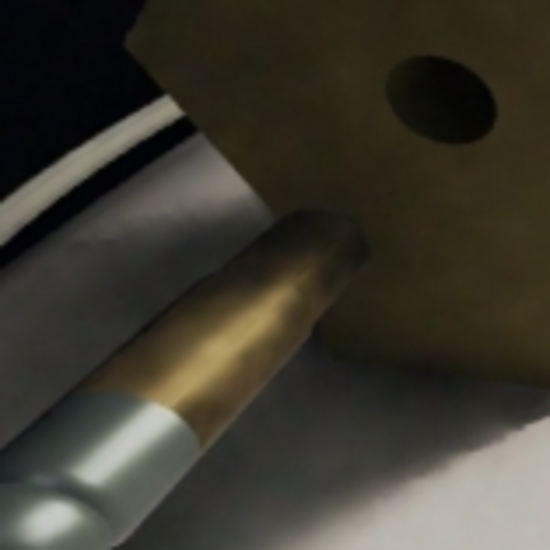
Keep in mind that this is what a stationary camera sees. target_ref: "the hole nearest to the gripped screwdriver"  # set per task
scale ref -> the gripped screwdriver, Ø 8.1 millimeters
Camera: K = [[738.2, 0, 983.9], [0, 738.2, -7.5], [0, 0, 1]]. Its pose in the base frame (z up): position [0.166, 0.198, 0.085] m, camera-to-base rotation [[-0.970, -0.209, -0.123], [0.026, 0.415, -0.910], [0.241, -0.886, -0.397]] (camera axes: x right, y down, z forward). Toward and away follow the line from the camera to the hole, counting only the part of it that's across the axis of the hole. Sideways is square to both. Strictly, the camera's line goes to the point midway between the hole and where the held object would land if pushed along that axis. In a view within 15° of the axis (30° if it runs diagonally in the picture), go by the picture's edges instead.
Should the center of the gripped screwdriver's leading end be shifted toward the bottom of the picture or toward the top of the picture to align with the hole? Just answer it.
up
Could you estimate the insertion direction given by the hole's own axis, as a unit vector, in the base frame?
[0.00, -1.00, 0.00]
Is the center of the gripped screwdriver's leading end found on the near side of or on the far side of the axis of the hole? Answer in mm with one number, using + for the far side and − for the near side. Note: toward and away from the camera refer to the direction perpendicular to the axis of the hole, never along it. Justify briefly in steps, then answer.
Leading end at (333, 232), hole at (441, 101)
Gap along the axis ≈ 8.2 mm
Pushed straight in, it lands at (401, 170)
Its miss has a component of 81.6 px to the far side
Scale that way ≈ 8.64 px/mm
Offset = 81.6 / 8.64 = 9.4 mm
Final answer: 9.4
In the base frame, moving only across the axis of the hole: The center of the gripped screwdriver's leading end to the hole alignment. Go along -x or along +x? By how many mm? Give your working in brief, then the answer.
Move toward the bottom of the picture ≈ -2.1 mm, along [-0.79, 0.00, -0.61]
Move to the far side ≈ -9.4 mm, along [0.61, 0.00, -0.79]
x: -2.1 × -0.79 + -9.4 × 0.61 = -4.1 mm
Final answer: 4.1 mm -x
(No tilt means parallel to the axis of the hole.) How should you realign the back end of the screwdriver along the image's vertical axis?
Tilt it up
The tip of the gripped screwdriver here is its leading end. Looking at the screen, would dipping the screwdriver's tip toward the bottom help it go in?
Yes
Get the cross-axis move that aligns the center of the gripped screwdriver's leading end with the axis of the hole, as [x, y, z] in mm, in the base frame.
[-4.0, 0.0, 8.8]
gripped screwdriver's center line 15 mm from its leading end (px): (168, 393)
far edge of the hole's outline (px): (410, 129)
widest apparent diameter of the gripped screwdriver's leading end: 98 px
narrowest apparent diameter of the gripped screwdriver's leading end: 62 px
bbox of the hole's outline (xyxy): [385, 55, 496, 144]
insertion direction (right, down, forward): [-0.03, -0.41, 0.91]
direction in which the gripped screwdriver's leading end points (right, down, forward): [-0.08, -0.42, 0.91]
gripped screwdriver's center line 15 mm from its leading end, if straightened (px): (156, 393)
